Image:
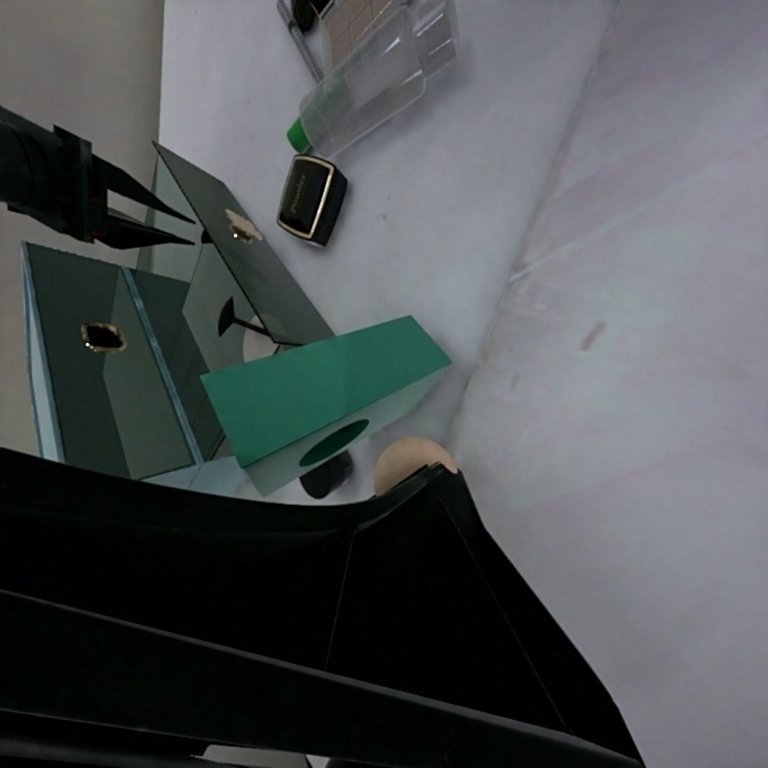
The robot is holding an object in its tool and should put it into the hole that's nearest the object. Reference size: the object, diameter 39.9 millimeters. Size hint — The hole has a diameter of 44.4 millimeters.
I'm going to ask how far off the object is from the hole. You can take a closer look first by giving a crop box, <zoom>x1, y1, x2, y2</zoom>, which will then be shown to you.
<zoom>250, 280, 500, 530</zoom>
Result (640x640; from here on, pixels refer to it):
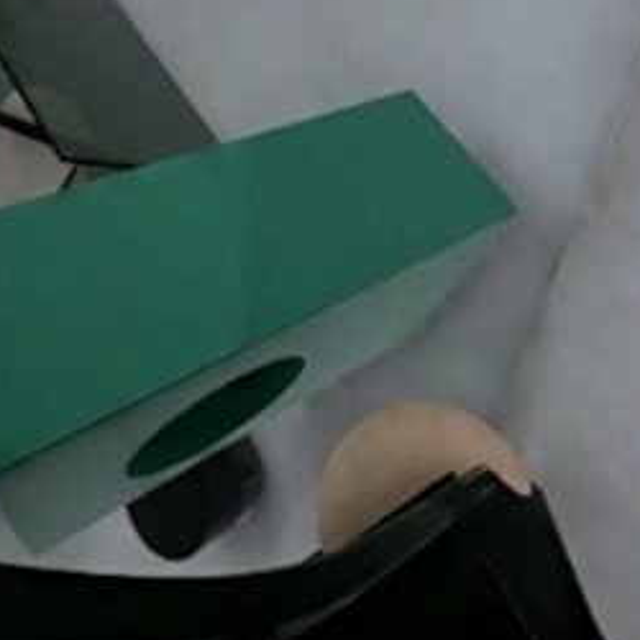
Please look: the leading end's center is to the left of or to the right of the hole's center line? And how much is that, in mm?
24.2 mm right
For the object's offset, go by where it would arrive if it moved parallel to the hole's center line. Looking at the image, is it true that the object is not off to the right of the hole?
No
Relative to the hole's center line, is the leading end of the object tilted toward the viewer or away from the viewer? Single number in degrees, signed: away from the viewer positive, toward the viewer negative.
-1
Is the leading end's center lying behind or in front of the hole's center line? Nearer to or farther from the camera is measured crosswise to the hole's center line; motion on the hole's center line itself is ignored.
In front
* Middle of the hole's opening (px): (221, 417)
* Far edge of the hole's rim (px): (238, 429)
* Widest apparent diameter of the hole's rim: 213 px
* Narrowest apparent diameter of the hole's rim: 46 px
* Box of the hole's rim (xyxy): [124, 355, 305, 478]
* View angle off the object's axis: 85°
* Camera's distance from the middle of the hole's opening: 14.0 cm
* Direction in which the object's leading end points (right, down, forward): [-0.54, -0.78, 0.30]
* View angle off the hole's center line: 77°
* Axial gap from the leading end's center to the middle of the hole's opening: 19.8 mm
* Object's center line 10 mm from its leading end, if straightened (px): (395, 463)
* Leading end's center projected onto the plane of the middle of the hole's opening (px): (308, 338)
